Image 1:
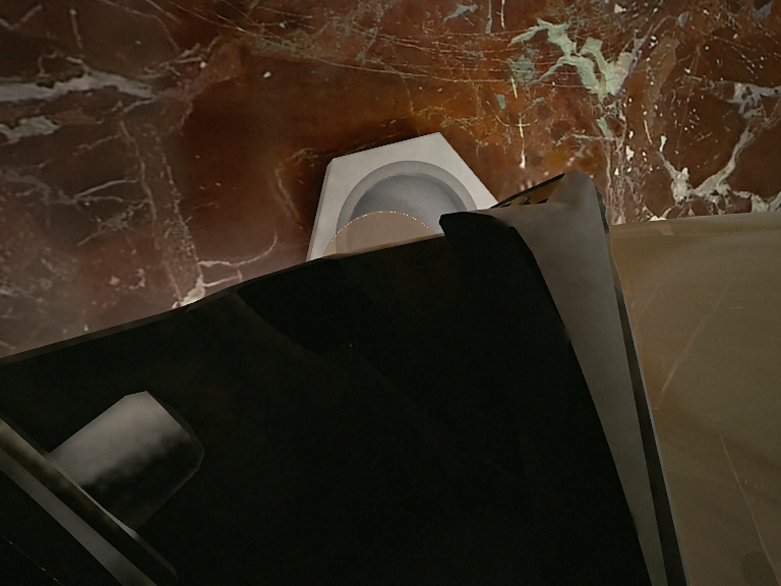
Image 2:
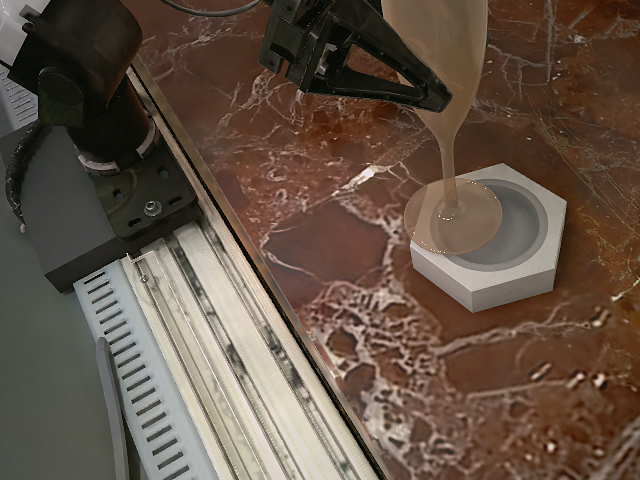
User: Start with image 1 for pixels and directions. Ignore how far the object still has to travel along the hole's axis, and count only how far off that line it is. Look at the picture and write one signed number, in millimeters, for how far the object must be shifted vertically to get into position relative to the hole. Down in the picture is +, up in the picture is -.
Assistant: -22.8 mm

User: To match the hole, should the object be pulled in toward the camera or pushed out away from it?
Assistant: Pushed out

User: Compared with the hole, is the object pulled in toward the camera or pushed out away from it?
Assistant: Pulled in

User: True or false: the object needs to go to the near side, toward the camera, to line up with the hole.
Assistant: False
